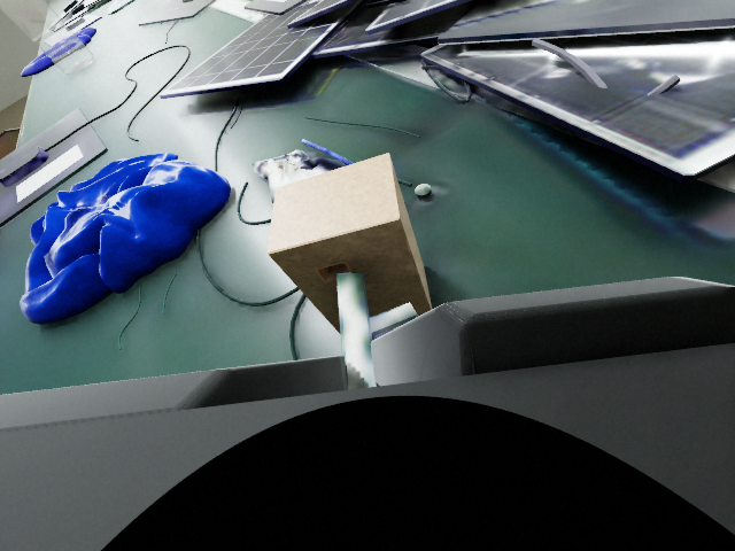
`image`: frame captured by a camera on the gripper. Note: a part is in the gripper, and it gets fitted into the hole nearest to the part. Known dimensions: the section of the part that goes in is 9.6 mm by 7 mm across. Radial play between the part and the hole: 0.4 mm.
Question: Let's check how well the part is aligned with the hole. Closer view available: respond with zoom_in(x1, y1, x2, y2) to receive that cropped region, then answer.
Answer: zoom_in(260, 220, 430, 390)
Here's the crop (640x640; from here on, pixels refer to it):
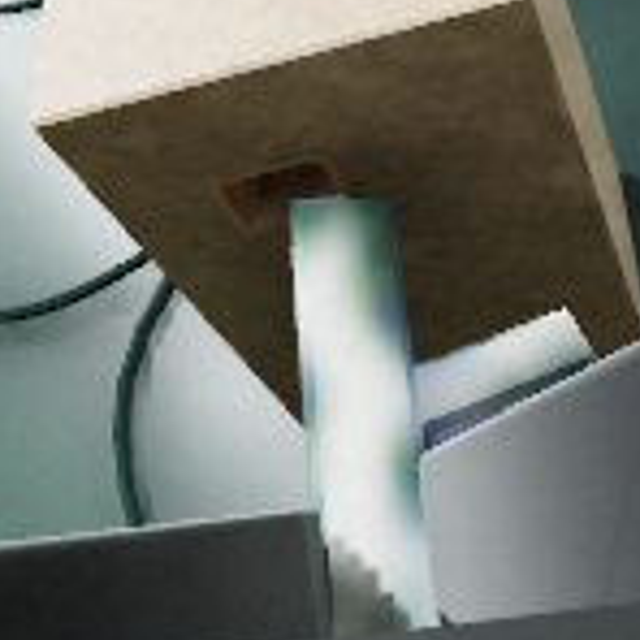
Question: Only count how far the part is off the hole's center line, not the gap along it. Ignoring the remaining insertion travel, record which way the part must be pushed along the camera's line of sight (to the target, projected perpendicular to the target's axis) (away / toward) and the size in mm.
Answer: Away, 3.0 mm
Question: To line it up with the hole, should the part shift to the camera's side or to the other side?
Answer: the other side
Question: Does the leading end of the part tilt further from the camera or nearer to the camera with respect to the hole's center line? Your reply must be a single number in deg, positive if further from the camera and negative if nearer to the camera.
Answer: -1
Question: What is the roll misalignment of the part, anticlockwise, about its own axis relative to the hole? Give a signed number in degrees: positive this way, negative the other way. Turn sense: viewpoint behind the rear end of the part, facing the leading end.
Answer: -22
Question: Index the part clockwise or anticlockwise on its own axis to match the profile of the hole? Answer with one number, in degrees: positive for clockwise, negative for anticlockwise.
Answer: -22
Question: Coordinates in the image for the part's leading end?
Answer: (341, 212)
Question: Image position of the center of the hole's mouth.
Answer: (282, 195)
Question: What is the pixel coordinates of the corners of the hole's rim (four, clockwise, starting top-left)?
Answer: (215, 185), (319, 159), (347, 205), (248, 229)
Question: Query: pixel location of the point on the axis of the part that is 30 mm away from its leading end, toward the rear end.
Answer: (351, 528)
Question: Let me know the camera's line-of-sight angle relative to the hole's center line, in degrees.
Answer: 54°
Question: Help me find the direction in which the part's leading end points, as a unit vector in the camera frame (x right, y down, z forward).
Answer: [-0.06, -0.82, 0.57]
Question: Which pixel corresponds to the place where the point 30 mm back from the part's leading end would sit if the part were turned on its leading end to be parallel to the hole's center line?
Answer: (353, 526)
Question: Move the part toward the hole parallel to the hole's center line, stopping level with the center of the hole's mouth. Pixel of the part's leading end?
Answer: (339, 175)
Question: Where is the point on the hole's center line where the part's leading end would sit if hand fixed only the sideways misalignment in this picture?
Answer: (282, 232)
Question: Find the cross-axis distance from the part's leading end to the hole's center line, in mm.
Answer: 6.1 mm
